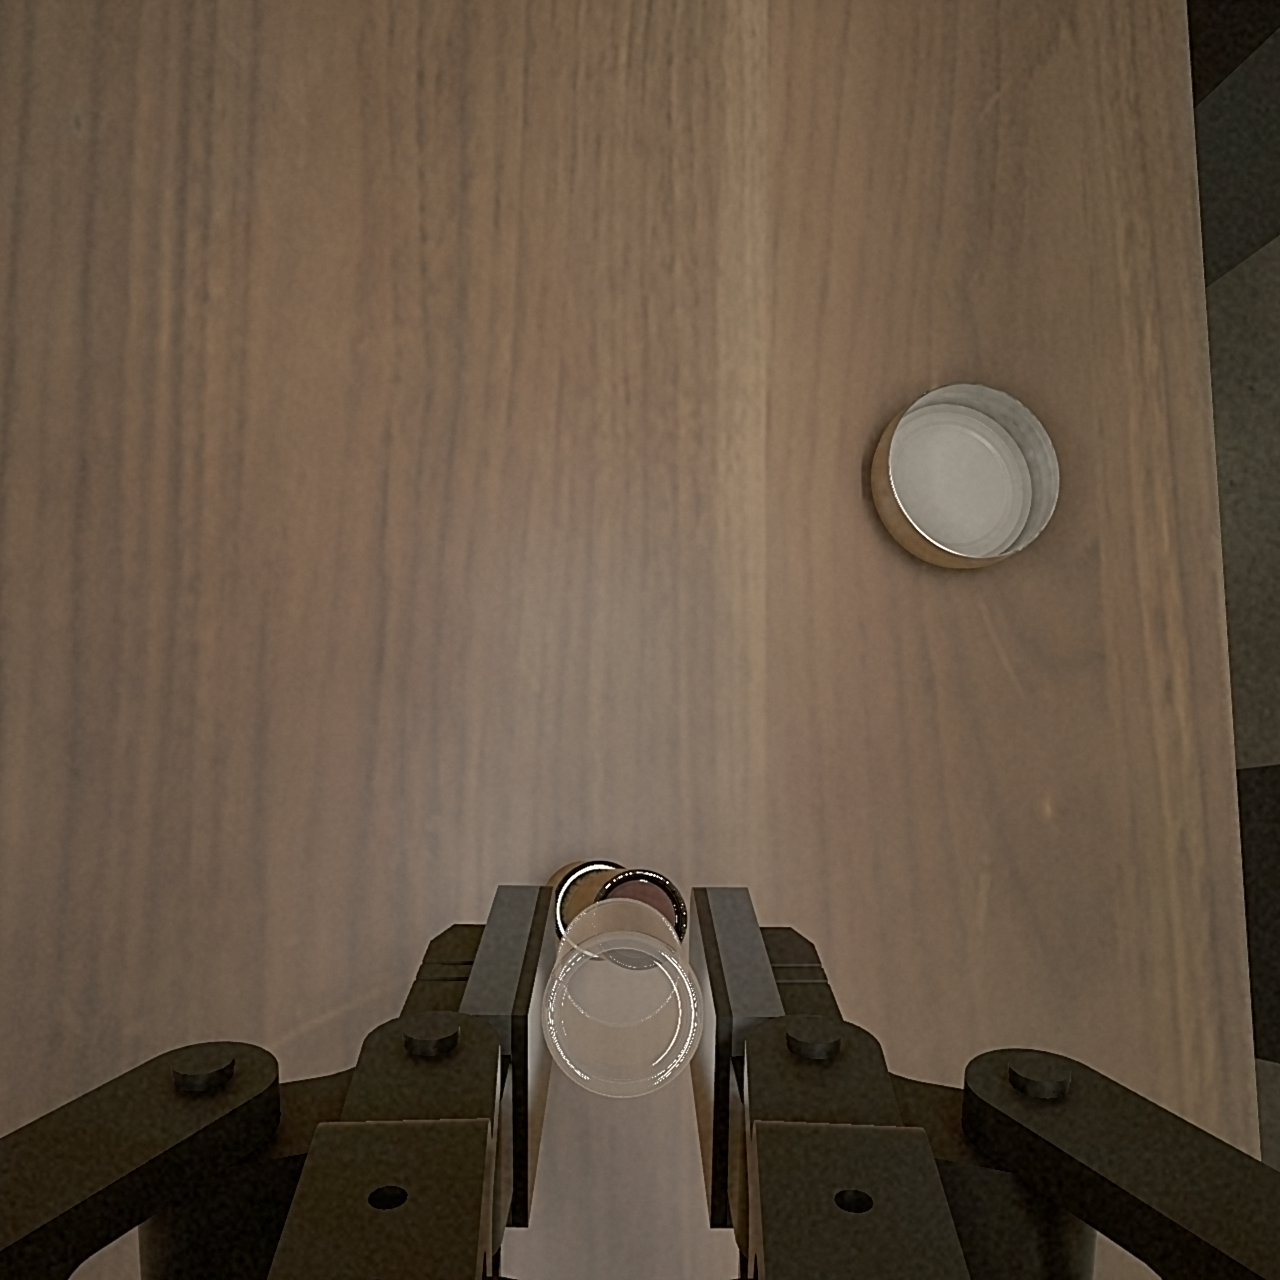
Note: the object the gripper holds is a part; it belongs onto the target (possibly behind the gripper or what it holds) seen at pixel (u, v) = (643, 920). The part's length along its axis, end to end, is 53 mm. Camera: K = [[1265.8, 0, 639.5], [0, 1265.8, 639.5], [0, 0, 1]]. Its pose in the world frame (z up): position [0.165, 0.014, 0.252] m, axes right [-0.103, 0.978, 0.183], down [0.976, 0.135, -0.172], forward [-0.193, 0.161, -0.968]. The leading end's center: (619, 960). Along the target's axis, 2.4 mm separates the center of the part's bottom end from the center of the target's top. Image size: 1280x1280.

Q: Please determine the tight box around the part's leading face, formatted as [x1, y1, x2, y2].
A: [558, 898, 681, 1024]
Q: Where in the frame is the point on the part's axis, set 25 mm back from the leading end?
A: (621, 982)
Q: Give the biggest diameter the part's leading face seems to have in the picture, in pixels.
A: 127
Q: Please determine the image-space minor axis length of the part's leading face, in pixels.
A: 123
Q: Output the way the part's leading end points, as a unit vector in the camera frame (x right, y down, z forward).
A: [-0.02, 0.14, 0.99]
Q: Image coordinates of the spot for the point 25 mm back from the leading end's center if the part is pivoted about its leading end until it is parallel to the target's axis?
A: (652, 975)
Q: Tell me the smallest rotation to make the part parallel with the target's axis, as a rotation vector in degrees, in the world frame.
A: [-9, -3, 0]
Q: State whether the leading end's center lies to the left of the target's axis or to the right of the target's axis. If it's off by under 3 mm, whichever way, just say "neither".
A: left
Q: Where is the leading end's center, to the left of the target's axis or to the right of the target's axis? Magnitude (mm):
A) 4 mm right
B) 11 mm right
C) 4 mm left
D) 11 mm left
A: C
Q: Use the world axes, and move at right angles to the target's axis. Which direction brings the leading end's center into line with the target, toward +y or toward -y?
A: +y
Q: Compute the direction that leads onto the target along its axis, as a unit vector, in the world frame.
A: [0.00, 0.00, -1.00]
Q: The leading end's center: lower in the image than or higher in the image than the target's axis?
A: lower
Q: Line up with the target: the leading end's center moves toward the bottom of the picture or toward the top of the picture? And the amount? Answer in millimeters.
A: 6 mm up
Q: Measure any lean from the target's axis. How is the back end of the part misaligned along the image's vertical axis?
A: Tilted down
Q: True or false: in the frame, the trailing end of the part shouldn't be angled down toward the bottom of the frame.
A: True
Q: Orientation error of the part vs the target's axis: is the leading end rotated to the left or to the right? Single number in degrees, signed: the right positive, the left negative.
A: 9
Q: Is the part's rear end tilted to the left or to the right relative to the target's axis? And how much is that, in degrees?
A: 9° left
